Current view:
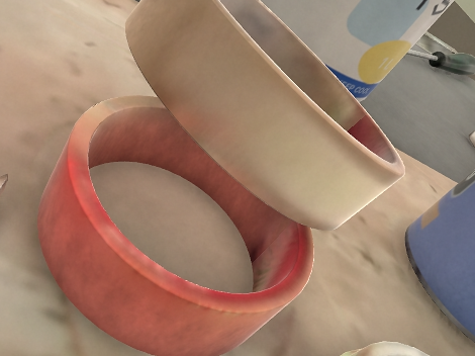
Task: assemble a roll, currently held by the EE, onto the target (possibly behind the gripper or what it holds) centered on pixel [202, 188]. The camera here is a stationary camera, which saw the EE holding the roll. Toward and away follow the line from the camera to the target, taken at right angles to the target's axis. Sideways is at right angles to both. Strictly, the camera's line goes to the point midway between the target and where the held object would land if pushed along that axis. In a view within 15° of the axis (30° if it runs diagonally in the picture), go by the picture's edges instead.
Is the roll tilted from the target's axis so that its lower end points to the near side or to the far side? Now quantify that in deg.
12° to the near side
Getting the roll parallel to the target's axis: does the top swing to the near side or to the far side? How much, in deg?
12° to the near side
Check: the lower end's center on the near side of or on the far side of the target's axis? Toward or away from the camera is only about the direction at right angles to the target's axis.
Far side
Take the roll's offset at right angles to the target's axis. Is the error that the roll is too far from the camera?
Yes
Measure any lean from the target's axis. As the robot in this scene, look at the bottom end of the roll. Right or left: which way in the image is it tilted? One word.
left
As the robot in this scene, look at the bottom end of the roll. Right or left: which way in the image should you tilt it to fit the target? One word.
right
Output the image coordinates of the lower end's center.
(241, 116)
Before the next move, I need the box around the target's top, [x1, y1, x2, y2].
[67, 94, 315, 312]
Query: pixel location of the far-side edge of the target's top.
(241, 133)
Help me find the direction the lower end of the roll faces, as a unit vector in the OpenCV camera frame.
[-0.65, 0.63, 0.41]
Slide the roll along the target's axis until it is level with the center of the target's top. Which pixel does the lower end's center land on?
(213, 154)
